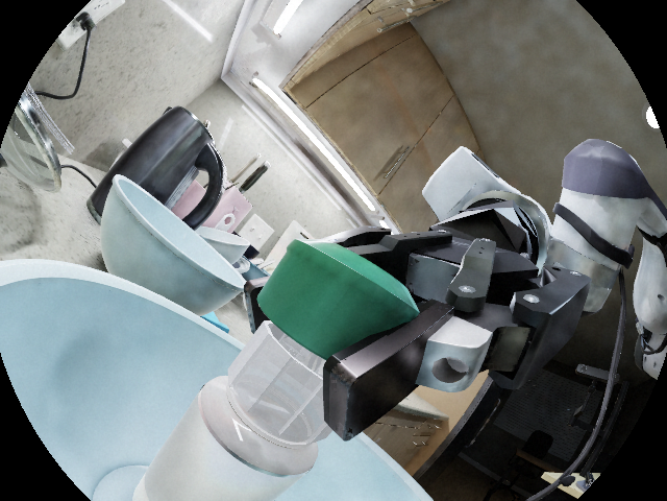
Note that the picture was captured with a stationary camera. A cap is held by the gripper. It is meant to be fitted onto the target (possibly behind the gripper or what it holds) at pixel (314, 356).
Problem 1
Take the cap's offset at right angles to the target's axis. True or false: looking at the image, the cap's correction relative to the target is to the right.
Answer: True
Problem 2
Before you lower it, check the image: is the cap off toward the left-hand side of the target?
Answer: Yes
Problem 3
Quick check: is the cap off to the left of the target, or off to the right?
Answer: It's off to the left.
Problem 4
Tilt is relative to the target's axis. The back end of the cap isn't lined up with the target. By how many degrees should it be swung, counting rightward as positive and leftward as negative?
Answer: +3°
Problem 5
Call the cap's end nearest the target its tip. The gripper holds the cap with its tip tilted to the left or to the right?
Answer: The tip is tilted to the right.
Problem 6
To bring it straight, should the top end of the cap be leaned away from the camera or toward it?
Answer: Lean it 6 degrees away from the camera.
